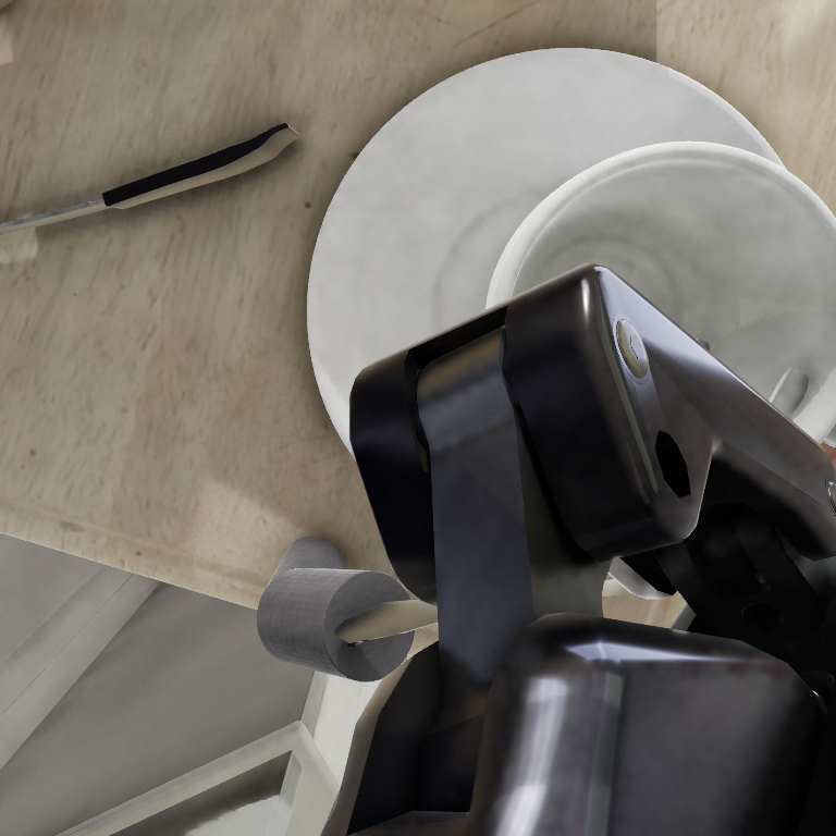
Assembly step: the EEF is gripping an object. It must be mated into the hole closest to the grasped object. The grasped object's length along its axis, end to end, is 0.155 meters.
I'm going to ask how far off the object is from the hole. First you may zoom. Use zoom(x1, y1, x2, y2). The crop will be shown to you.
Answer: zoom(230, 500, 520, 790)
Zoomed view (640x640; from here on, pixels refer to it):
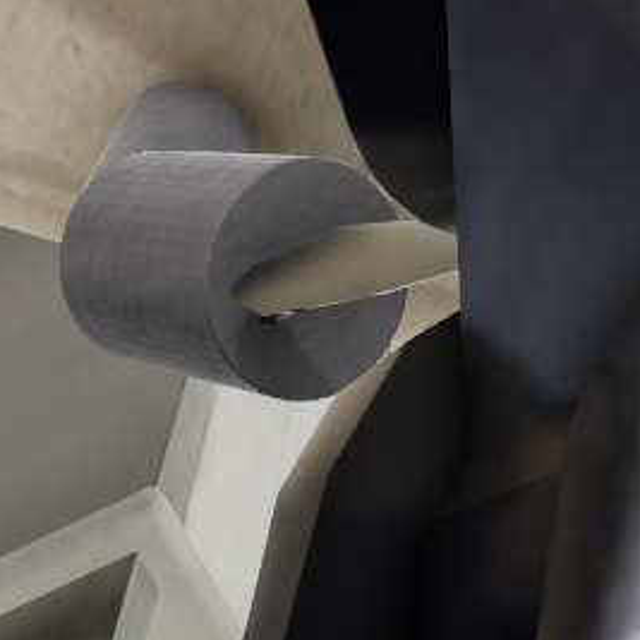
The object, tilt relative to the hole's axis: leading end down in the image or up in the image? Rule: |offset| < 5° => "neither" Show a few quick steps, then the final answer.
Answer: Leading end at (246,279)
30 mm back along its center line: (375,260)
If it were straight, that would be at (366,297)
The difference has a component of 37.9 px up in the image
At about 8.37 px/mm, that's 37.9 / 8.37 = 4.5 mm
Its back end leans asin(4.5 / 30) = 9° that way, so its leading end points down in the image
=> Down
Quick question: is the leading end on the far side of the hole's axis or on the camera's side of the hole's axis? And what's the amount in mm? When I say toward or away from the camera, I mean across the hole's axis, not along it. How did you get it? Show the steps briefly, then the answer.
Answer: Leading end at (246,279), hole at (311,278)
Gap along the axis ≈ 3.4 mm
Pushed straight in, it lands at (234,277)
Its miss has a component of 75.9 px towards the camera
Scale that way ≈ 6.22 px/mm
Offset = 75.9 / 6.22 = 12.2 mm
=> 12.2 mm to the camera's side
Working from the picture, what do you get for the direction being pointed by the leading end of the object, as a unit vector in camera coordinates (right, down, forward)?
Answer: [-0.60, 0.26, 0.76]
